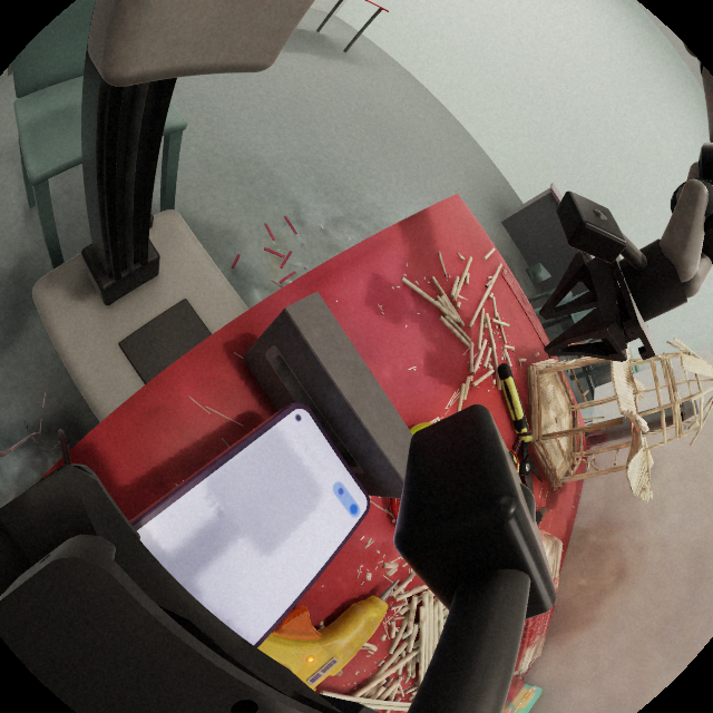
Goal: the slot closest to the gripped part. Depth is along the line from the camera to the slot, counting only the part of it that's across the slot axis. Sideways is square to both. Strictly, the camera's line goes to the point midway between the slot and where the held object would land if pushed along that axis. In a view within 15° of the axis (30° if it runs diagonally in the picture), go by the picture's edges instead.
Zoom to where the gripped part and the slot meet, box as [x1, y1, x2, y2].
[160, 350, 500, 690]
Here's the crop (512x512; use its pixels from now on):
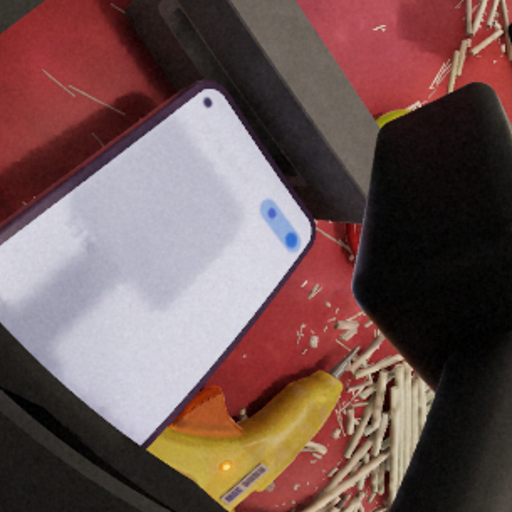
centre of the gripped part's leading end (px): (261, 158)
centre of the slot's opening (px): (230, 98)
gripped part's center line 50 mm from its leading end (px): (172, 248)
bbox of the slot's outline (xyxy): [164, 5, 299, 176]
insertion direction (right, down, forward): [0.62, -0.48, 0.62]
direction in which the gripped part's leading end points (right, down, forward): [0.51, -0.38, 0.77]
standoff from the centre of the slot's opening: 7 mm
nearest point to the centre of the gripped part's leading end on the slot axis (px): (216, 109)
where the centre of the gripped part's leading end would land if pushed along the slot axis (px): (274, 145)
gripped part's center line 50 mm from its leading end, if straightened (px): (162, 249)

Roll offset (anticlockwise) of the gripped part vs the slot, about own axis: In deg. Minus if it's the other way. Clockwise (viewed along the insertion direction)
-1

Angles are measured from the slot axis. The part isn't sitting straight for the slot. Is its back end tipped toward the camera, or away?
Toward

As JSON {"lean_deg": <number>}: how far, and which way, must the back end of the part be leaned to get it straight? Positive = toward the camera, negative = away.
{"lean_deg": -12}
